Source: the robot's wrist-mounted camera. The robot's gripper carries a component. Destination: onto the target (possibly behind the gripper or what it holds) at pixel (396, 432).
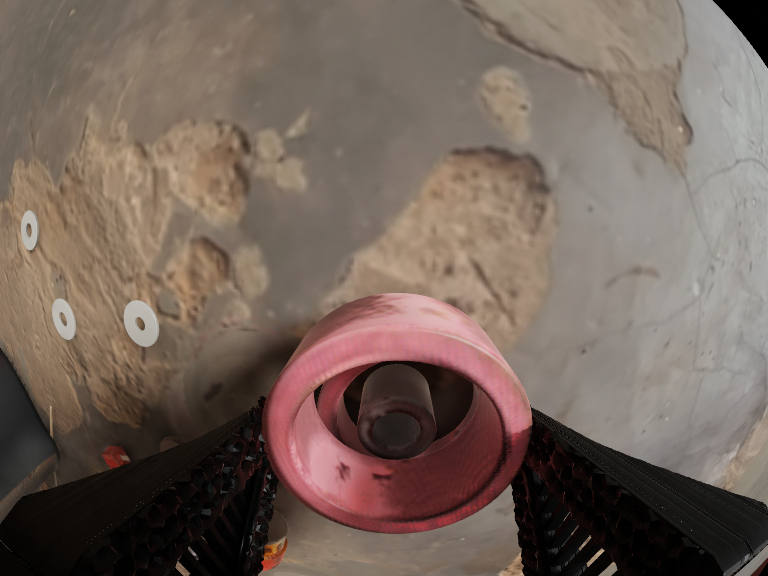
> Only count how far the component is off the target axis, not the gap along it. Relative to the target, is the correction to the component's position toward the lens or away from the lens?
Away from the lens

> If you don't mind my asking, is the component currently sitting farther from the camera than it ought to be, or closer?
closer

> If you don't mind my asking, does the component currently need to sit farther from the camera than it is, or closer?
farther
